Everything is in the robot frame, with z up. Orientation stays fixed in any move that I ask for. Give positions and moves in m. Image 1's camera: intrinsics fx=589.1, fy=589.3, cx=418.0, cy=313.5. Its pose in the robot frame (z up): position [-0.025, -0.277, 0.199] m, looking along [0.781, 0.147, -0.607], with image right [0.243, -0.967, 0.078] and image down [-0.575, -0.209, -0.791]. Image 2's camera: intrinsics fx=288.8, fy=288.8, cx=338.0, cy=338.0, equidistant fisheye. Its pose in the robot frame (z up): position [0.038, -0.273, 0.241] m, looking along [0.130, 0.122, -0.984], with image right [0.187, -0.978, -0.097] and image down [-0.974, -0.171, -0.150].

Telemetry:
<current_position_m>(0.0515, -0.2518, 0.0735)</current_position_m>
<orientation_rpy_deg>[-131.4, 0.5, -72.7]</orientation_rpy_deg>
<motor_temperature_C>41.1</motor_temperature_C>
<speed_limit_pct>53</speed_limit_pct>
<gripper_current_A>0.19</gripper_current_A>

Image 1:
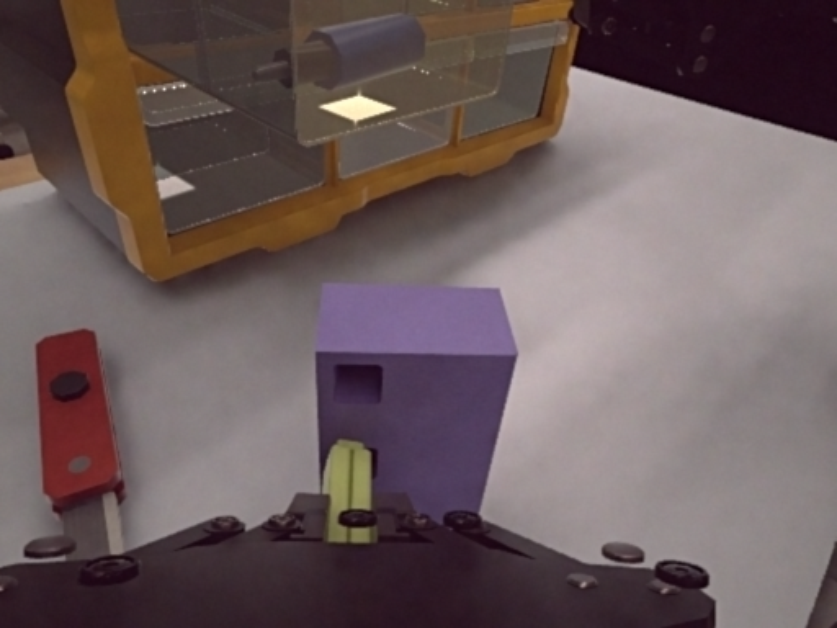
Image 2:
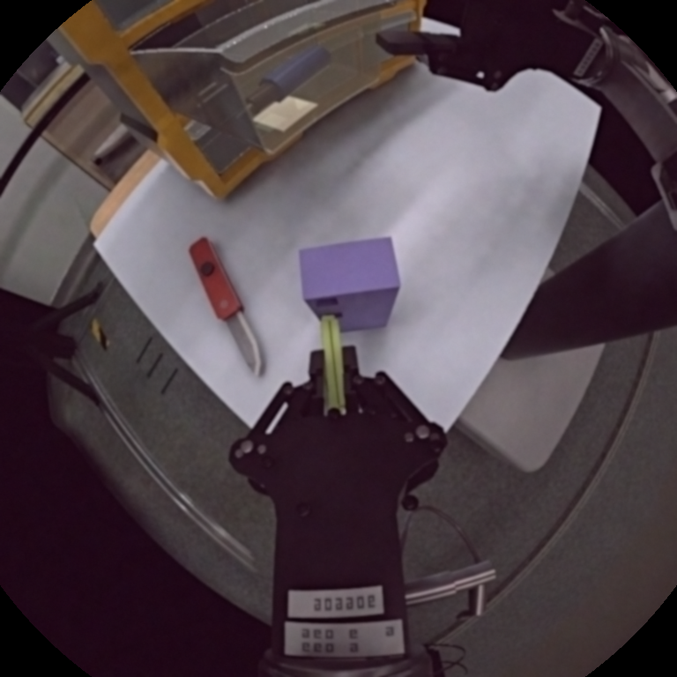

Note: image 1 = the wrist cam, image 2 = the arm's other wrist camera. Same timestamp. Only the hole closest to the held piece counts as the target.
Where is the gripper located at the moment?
(0.0515, -0.2518, 0.0735)
